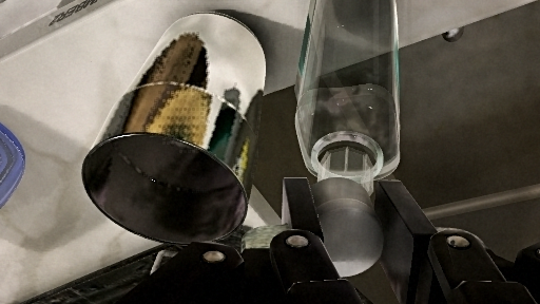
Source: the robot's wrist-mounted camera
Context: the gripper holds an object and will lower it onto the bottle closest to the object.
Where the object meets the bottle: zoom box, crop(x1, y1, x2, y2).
crop(270, 124, 450, 304)
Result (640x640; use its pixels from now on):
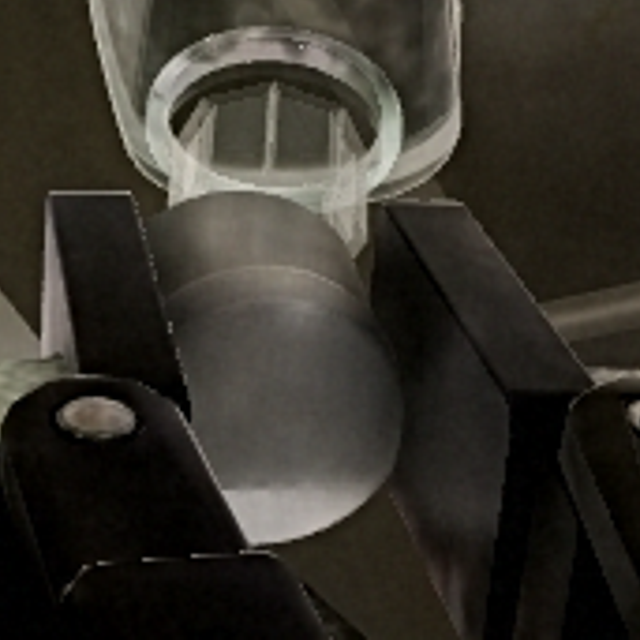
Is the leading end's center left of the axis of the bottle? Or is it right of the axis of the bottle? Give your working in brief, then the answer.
Leading end at [228, 305], bottle at [265, 234]
Gap along the axis ≈ 10.0 mm
Pushed straight on, it lands at [235, 219]
Its miss has a component of 31.0 px left
Scale that way ≈ 11.11 px/mm
Offset = 31.0 / 11.11 = 2.8 mm
Final answer: left
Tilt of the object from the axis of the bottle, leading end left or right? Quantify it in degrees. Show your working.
Leading end at [228, 305]
10 mm back along its center line: [247, 368]
If it were straight, that would be at [220, 398]
The difference has a component of 24.4 px right
At about 12.12 px/mm, that's 24.4 / 12.12 = 2.0 mm
Its tail end leans asin(2.0 / 10) = 12° that way, so its leading end points left
Final answer: left, 12°
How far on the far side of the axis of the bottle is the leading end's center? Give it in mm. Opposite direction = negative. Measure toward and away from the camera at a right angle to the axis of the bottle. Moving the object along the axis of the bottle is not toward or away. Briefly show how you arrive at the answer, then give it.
Leading end at [228, 305], bottle at [265, 234]
Gap along the axis ≈ 10.0 mm
Pushed straight on, it lands at [235, 219]
Its miss has a component of 12.7 px toward the camera
Scale that way ≈ 7.29 px/mm
Offset = 12.7 / 7.29 = 1.7 mm
Final answer: -1.7
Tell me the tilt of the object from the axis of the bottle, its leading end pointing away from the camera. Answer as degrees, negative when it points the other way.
20
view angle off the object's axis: 33°
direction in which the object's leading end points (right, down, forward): [-0.06, -0.43, 0.90]
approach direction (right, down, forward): [0.14, -0.71, 0.69]
